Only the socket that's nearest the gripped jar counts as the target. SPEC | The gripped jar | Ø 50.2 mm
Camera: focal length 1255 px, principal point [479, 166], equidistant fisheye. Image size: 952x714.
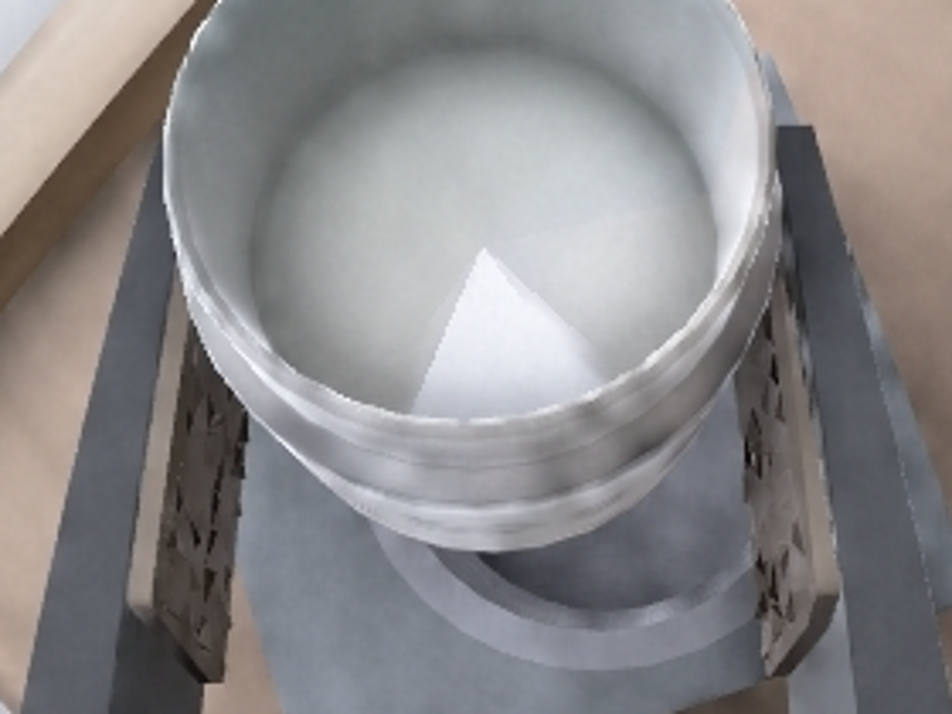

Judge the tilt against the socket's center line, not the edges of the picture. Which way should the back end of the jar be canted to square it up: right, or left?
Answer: It should be canted left.
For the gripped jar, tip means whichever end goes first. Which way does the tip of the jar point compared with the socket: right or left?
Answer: Left
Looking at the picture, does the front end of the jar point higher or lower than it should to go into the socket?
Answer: lower
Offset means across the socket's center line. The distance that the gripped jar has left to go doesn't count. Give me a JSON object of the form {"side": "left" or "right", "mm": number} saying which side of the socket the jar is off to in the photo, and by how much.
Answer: {"side": "left", "mm": 10.5}
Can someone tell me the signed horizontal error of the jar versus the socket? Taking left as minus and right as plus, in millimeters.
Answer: -10.5 mm
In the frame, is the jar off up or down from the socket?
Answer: up
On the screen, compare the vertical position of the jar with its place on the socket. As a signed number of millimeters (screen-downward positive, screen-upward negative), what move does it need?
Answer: +8.9 mm
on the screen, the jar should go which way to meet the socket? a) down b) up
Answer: a
